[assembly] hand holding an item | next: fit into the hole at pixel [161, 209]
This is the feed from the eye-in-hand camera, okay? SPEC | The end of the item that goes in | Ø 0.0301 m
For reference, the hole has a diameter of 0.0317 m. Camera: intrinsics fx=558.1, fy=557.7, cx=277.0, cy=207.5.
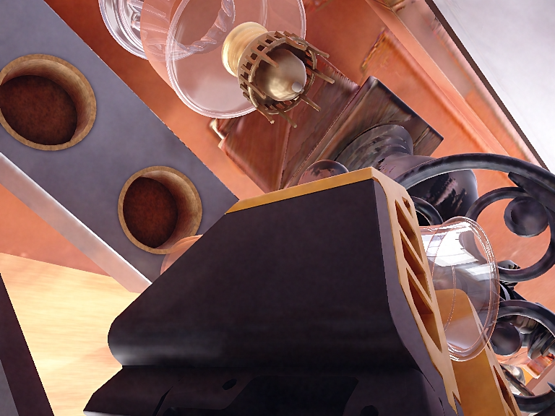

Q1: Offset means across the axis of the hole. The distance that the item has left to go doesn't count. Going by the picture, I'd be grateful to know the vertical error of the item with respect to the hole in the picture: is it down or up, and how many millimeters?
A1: Down, 25.6 mm
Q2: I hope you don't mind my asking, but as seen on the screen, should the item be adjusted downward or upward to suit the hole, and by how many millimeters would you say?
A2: Upward, 25.6 mm
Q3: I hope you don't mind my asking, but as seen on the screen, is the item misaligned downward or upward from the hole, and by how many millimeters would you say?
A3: Downward, 25.6 mm
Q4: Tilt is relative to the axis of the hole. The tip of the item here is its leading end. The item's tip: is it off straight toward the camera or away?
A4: Toward, by 9°.
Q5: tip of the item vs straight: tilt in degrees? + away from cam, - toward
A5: -9°
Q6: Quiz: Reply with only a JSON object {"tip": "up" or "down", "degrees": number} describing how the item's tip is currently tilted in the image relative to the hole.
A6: {"tip": "up", "degrees": 2}
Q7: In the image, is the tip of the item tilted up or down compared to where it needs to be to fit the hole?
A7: up
